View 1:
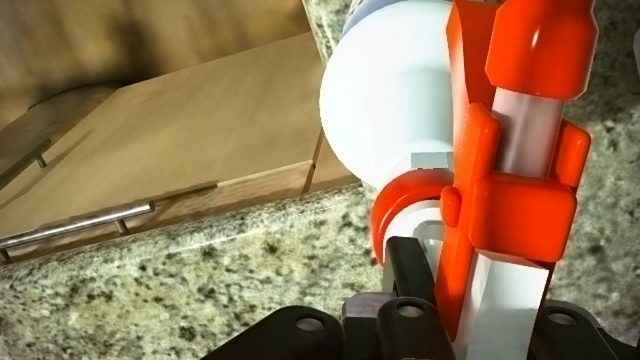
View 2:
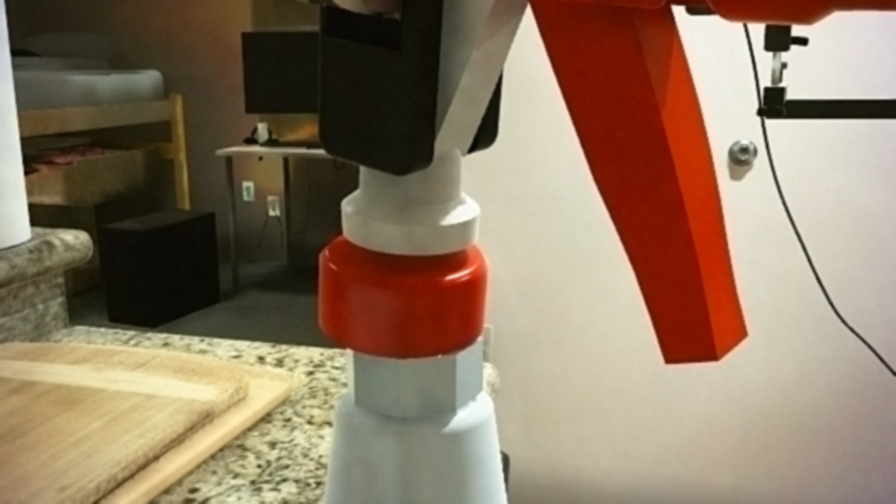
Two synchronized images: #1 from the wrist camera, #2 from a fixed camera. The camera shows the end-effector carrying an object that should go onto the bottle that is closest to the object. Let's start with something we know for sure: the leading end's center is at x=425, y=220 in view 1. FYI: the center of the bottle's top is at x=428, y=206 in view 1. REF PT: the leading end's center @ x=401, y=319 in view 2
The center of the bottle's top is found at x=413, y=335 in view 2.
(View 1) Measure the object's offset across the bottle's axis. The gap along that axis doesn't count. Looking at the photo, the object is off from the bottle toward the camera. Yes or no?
No

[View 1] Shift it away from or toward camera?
Toward
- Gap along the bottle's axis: 3 mm

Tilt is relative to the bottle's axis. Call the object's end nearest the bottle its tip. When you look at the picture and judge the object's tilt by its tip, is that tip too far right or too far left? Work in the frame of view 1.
The tip is too far left.

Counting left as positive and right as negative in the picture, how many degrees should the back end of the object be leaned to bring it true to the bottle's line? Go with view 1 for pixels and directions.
5.7°
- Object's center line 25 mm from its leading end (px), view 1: x=437, y=257
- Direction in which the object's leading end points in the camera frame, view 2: [-0.05, 0.93, 0.36]
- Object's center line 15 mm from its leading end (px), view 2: x=404, y=249
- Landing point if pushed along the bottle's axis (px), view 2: x=402, y=331

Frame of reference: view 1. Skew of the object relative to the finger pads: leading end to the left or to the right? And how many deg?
Right, 0.8°
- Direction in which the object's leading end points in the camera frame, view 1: [0.02, -0.33, 0.94]

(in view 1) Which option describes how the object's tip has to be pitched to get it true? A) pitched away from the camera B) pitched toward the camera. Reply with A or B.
B

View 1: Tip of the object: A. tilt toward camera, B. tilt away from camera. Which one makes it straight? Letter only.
A
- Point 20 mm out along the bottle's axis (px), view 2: x=412, y=236
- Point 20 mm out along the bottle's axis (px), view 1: x=431, y=241
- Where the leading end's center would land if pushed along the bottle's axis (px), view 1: x=425, y=216
